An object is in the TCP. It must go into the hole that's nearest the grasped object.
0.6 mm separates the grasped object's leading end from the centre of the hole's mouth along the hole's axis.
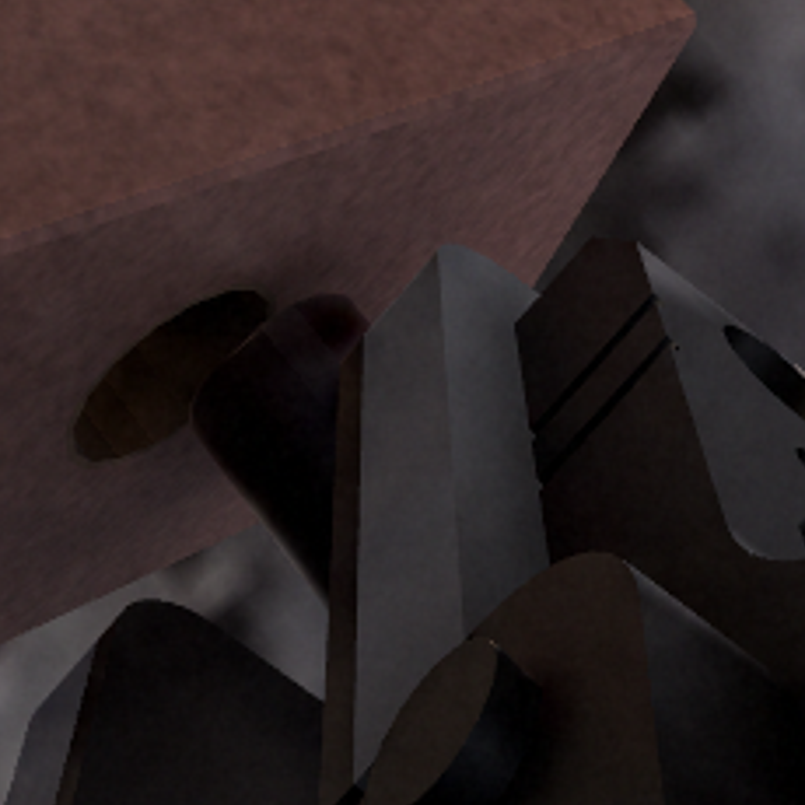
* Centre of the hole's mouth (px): (172, 377)
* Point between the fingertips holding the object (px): (425, 673)
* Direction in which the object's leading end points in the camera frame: [-0.59, -0.69, 0.42]
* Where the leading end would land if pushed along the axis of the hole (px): (262, 351)
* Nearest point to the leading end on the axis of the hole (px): (179, 386)
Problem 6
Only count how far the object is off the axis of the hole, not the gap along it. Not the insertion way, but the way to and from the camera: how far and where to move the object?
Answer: 4.7 mm closer to the camera
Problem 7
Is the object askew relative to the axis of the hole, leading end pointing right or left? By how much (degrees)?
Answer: Right, 1 degree
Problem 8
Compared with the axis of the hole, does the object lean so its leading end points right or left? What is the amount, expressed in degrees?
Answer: Right, 1 degree
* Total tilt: 1 degree
